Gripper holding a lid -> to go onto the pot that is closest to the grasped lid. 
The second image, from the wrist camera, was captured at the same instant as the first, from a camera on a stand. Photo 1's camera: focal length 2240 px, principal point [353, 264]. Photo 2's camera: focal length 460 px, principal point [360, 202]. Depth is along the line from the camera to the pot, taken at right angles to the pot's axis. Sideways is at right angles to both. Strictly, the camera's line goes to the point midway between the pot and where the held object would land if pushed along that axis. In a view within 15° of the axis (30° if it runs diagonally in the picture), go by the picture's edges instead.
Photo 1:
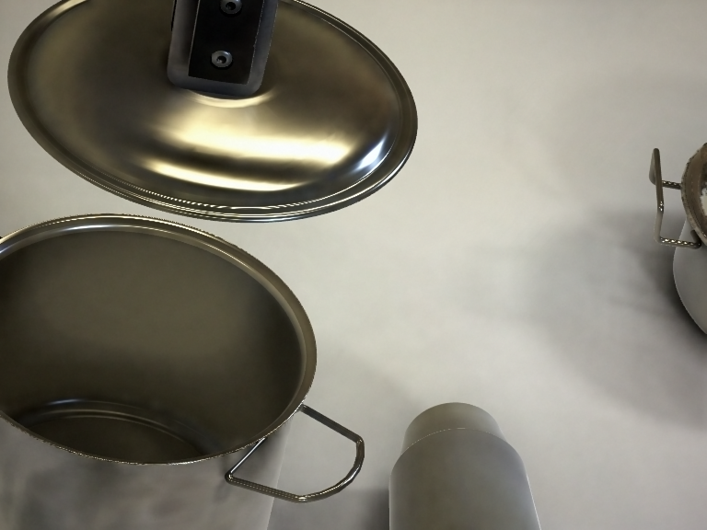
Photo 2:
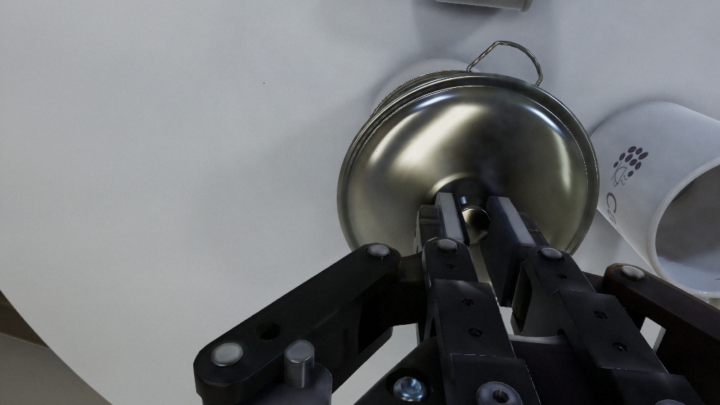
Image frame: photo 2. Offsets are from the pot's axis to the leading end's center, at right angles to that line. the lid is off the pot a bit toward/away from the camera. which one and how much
toward, 10.1 mm
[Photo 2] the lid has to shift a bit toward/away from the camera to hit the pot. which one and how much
away, 10.1 mm
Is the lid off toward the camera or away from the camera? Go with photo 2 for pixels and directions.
toward the camera
